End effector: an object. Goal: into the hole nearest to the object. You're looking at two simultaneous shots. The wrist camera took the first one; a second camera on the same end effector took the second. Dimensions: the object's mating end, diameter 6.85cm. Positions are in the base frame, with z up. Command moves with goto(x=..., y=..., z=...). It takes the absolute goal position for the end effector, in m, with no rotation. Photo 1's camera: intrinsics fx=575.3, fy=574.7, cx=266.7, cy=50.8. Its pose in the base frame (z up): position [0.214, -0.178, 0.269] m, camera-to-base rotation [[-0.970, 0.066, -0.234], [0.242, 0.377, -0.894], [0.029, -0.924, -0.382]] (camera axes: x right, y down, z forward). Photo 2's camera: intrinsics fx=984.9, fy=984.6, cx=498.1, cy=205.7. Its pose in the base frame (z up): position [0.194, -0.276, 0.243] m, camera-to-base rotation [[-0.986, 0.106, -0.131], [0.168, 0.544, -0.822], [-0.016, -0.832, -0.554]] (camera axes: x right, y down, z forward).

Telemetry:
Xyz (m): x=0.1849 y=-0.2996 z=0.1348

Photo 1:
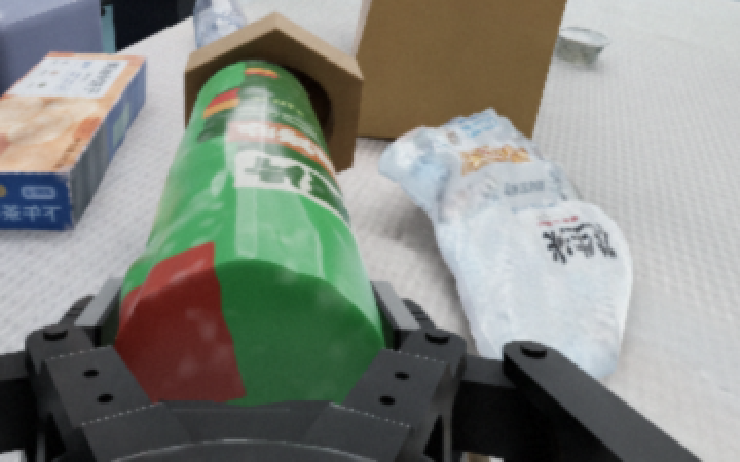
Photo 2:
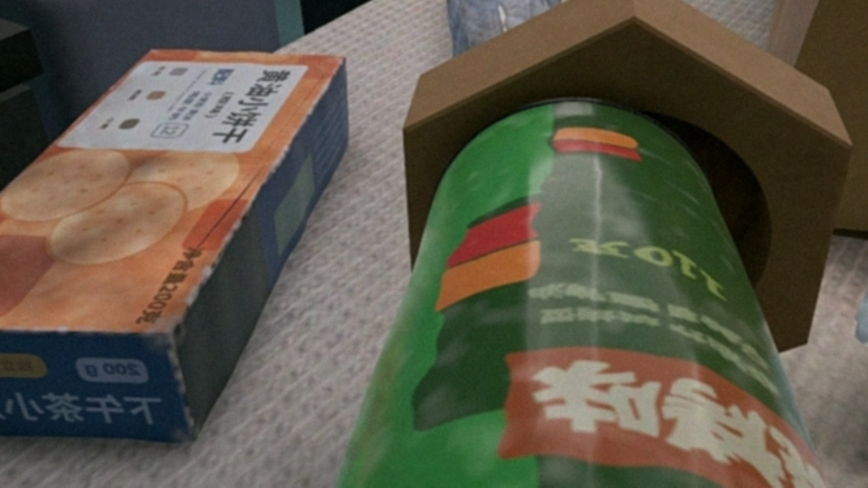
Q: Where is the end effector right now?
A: x=0.1849 y=-0.2996 z=0.1348
